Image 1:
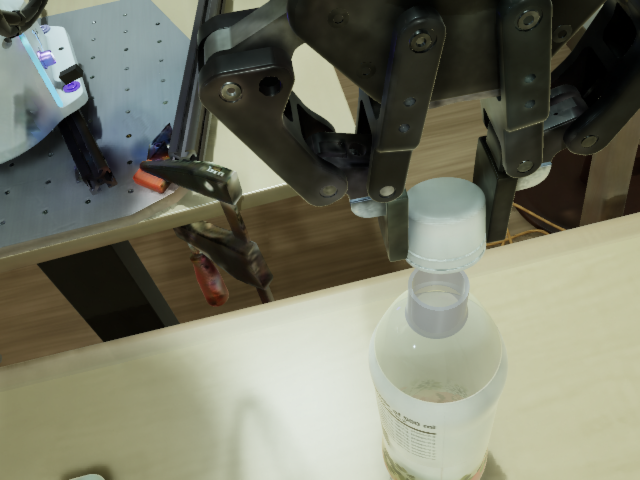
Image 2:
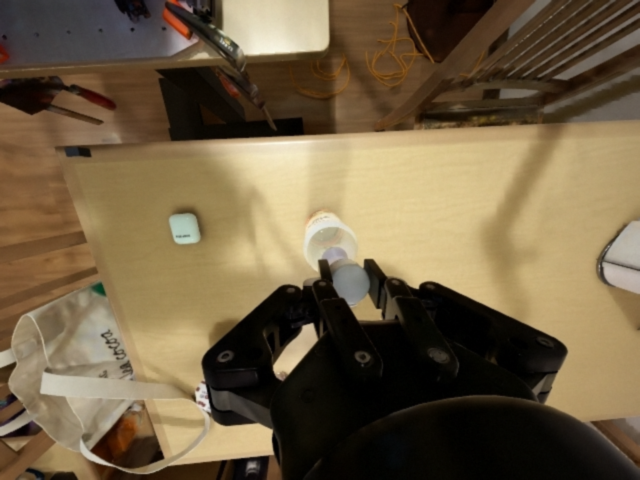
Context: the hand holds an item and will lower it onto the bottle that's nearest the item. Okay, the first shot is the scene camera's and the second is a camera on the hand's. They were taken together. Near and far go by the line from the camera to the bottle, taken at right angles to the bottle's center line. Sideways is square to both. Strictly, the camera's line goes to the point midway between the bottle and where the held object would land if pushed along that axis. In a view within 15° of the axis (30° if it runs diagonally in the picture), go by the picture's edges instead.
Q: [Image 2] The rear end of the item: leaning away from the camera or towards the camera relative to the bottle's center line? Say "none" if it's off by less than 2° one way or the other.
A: towards
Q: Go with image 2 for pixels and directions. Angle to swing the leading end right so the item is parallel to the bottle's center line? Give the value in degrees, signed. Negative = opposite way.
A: 5
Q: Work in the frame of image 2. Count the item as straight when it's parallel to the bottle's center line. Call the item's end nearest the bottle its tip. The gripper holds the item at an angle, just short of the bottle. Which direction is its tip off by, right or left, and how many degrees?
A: Left, 5 degrees
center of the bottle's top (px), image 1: (438, 284)
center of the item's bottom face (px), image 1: (443, 247)
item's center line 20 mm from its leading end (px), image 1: (441, 204)
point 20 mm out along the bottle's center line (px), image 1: (439, 255)
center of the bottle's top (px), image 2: (338, 268)
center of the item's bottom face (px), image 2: (343, 277)
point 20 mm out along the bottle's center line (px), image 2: (341, 277)
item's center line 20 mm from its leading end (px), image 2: (348, 282)
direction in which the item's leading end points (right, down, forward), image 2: [-0.06, -0.01, 1.00]
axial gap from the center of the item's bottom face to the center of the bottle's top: 22.2 mm
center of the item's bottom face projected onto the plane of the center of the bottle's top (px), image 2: (339, 266)
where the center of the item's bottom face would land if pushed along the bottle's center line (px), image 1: (442, 280)
